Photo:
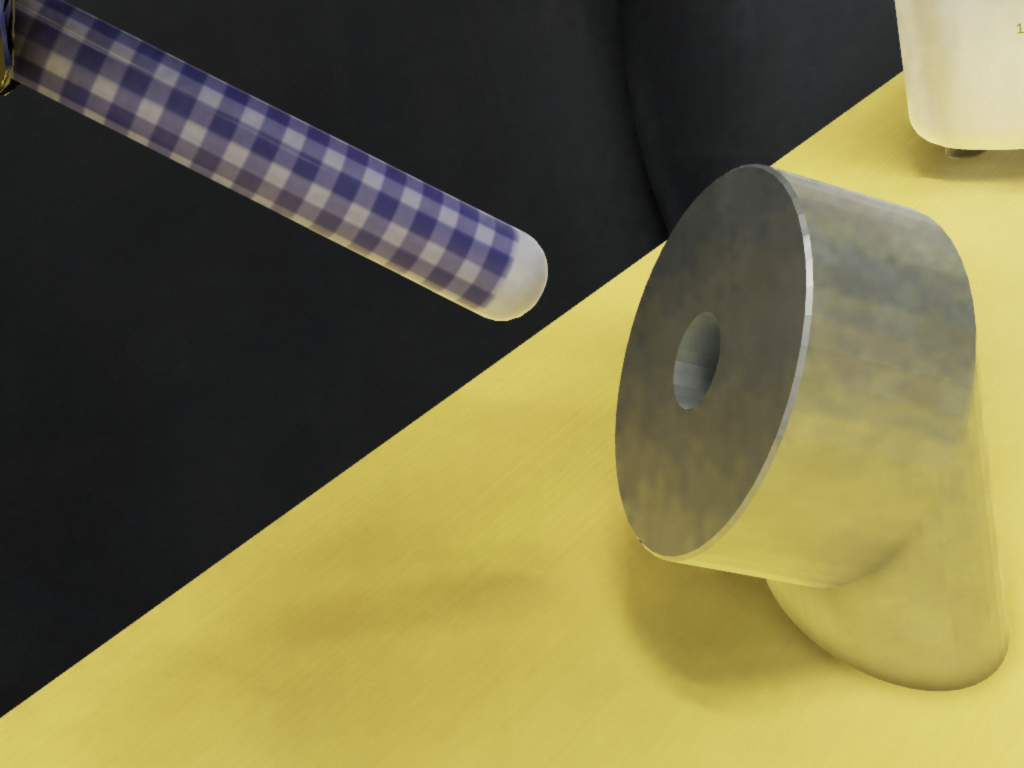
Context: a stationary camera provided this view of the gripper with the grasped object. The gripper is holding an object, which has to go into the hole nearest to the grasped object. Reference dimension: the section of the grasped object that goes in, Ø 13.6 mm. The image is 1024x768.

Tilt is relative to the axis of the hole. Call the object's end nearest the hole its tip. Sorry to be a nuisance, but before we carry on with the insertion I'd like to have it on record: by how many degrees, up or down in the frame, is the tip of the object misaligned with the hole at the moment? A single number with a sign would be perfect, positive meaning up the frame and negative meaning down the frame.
-12.9°

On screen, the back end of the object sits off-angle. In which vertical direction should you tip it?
Down

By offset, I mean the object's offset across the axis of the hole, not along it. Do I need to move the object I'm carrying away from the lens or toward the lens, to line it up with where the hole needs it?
I need to move it toward the lens.

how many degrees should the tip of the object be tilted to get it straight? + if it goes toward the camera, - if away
+4.5°

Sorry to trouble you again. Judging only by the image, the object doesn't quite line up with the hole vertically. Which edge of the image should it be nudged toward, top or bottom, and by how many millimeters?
Bottom, 4.2 mm
